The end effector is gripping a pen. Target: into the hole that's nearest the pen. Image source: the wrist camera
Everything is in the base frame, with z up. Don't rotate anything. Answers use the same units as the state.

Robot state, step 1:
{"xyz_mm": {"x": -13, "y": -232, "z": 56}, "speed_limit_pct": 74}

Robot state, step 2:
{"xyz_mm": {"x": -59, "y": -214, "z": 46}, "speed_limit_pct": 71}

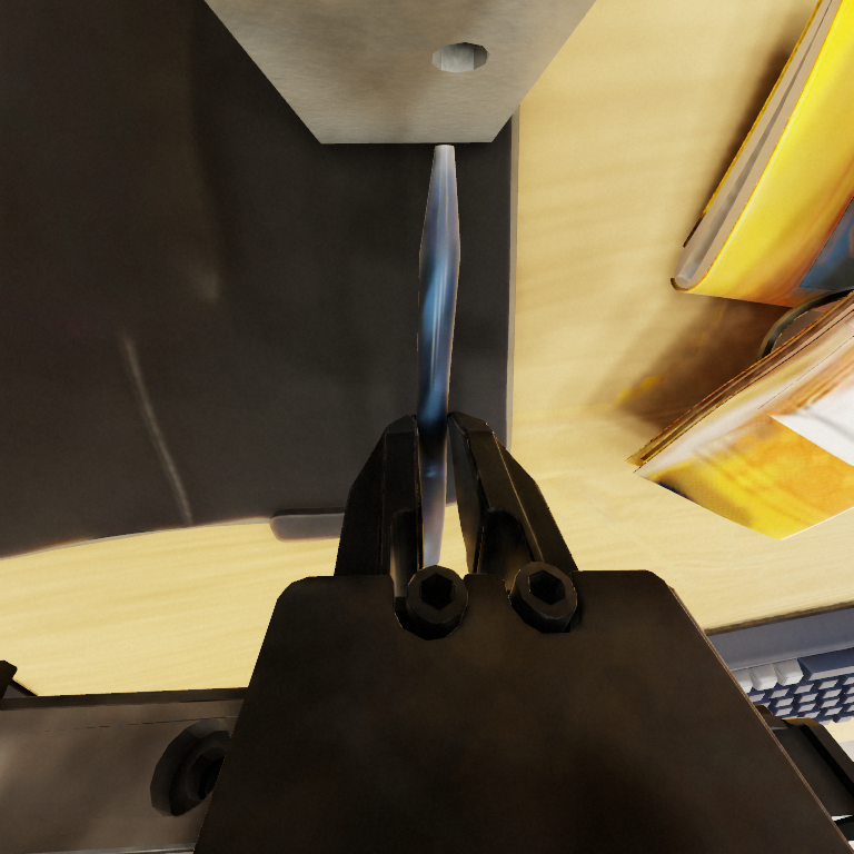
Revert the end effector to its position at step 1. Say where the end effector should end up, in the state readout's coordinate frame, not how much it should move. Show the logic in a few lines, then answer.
Now at {"x": -59, "y": -214, "z": 46}
Move by {"x": 46, "y": -18, "z": 10}
x: -59 + 46 = -13
y: -214 - 18 = -232
z: 46 + 10 = 56
Final answer: {"x": -13, "y": -232, "z": 56}
